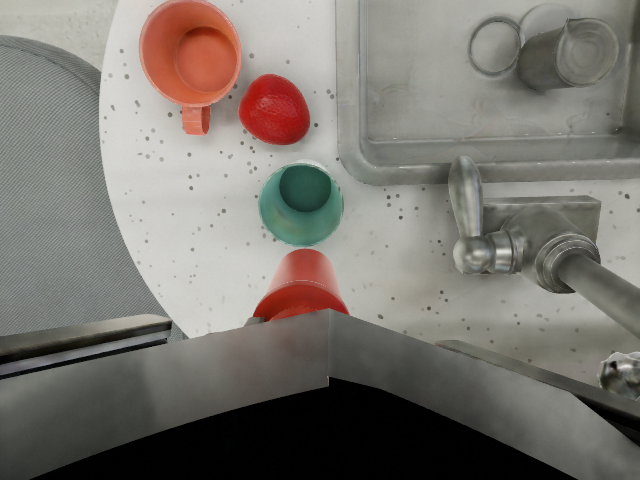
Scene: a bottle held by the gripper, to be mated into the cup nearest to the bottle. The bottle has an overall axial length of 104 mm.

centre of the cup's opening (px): (301, 206)
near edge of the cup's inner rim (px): (306, 165)
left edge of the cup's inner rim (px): (260, 200)
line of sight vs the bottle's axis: 16°
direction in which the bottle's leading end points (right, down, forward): [-0.01, -0.20, 0.98]
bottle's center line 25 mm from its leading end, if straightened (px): (303, 296)
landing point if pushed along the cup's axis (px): (307, 258)

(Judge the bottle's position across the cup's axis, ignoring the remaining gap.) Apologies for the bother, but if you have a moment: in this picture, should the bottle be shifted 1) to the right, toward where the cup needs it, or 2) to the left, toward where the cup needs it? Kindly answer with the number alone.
2

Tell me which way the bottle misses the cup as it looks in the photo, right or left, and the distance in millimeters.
Right, 7.8 millimeters

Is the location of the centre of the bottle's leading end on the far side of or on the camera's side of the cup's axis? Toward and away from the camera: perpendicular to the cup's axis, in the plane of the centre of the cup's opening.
far side

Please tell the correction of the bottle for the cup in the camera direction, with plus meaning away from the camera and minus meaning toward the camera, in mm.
-29.7 mm

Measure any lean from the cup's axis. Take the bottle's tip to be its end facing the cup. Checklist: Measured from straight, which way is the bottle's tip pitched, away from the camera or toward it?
The tip is pitched 4° away from the camera.
